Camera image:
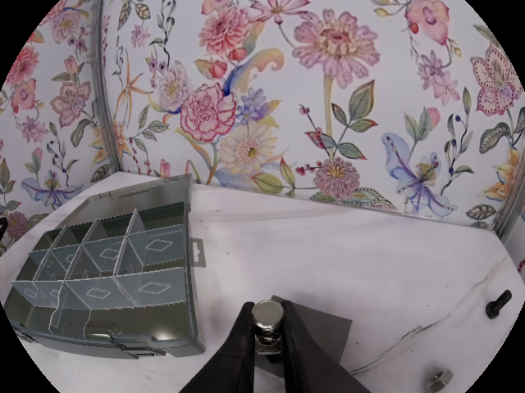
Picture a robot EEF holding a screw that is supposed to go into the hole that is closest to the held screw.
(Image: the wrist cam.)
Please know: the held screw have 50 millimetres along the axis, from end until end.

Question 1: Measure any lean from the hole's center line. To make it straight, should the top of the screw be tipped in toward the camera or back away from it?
It should be tipped 4 degrees back away from the camera.
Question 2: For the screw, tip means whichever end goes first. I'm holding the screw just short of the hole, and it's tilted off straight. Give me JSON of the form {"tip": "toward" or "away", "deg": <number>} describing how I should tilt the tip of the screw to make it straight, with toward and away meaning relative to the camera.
{"tip": "toward", "deg": 4}
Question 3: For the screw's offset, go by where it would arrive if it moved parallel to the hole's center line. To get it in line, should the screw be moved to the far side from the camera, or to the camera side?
To the camera side, 2.2 mm.
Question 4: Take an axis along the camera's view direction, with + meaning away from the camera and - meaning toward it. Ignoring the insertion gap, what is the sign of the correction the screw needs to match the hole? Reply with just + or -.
-
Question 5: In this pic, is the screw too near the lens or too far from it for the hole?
Too far
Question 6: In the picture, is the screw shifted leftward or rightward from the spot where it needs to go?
It's shifted leftward.
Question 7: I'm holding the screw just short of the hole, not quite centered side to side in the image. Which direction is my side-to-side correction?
Rightward.
